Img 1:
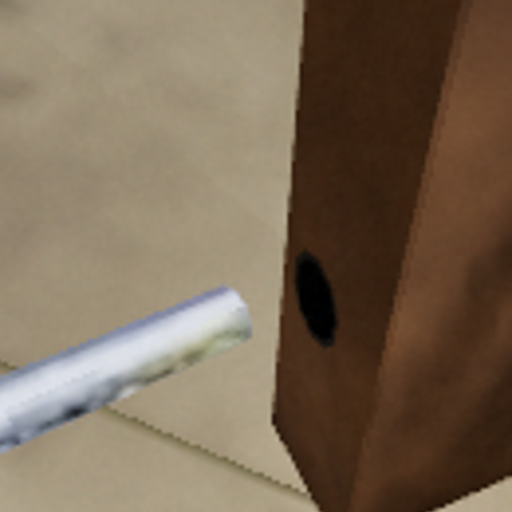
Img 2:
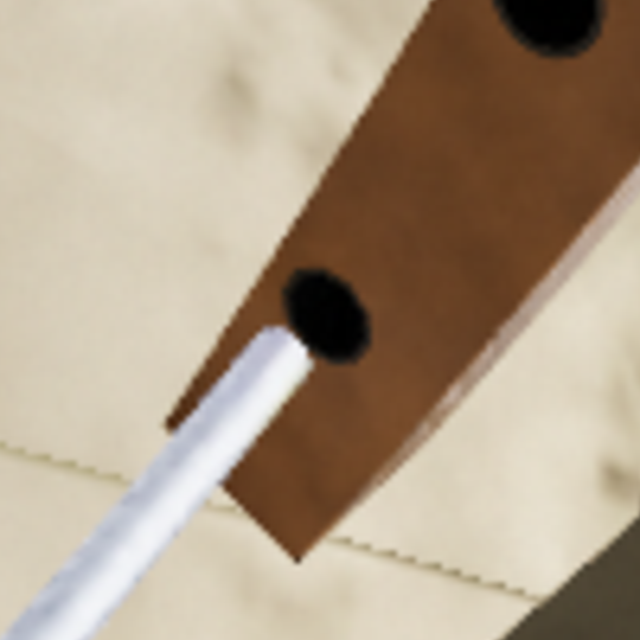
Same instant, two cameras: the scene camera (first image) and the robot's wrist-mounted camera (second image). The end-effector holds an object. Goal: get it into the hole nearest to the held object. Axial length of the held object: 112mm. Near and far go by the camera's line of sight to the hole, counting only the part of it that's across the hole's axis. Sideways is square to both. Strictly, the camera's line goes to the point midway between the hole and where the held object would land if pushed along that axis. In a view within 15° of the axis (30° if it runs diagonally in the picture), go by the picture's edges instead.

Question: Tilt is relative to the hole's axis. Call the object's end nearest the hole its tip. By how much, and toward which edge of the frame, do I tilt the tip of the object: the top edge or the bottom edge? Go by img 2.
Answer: 10° toward the bottom edge
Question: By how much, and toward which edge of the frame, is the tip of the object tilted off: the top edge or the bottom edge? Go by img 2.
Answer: 10° toward the top edge
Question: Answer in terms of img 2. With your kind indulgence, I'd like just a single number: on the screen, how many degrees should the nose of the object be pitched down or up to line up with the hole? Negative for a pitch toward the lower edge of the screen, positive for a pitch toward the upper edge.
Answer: -10°
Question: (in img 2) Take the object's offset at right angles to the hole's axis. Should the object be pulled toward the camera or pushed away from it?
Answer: pushed
